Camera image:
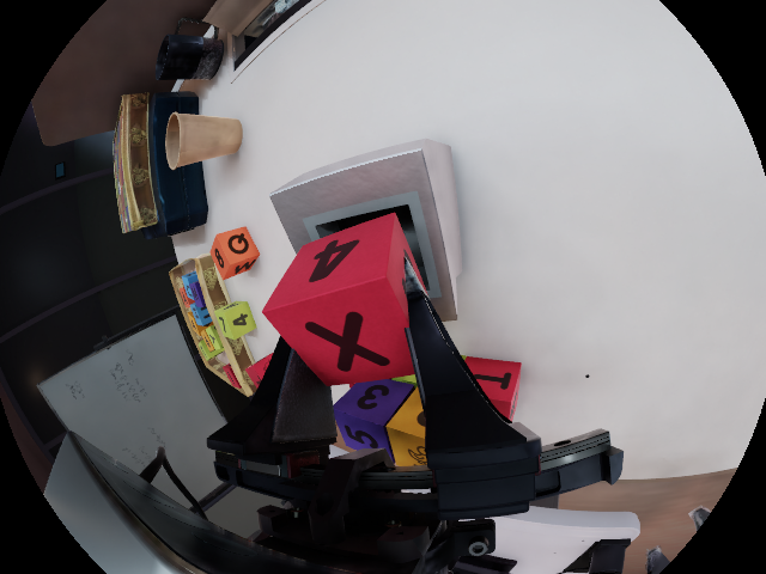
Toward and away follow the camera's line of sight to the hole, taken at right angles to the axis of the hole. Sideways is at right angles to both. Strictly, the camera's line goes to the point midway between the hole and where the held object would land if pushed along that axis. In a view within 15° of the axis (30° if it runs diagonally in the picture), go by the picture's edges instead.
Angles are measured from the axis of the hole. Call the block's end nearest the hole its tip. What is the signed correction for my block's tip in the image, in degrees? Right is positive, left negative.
5°
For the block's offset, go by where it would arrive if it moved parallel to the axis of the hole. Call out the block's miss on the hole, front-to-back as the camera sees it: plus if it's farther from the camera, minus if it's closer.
+2.2 mm
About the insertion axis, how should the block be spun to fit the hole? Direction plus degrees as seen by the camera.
CW 5°
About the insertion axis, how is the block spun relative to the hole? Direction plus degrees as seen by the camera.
CCW 5°
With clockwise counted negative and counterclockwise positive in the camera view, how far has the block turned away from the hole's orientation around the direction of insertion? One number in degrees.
+5°
